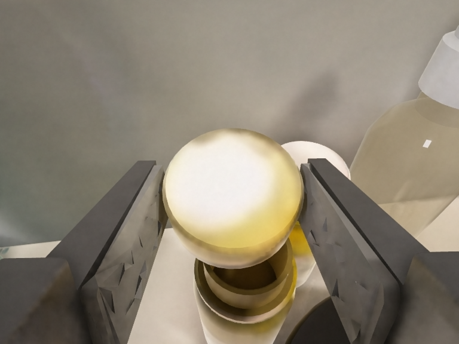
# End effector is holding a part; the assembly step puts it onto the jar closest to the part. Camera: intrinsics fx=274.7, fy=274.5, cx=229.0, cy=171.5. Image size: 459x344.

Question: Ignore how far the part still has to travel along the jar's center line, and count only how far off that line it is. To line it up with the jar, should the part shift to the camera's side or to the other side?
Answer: the camera's side
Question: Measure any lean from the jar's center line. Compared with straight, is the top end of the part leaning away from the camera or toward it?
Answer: Toward
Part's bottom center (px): (232, 206)
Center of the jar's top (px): (247, 248)
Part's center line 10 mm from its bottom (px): (233, 189)
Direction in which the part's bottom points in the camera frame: [-0.01, 0.51, 0.86]
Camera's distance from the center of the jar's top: 8.3 cm
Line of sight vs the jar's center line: 27.9°
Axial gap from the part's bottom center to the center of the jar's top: 14.5 mm
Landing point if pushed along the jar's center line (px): (231, 235)
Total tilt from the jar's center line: 12.7°
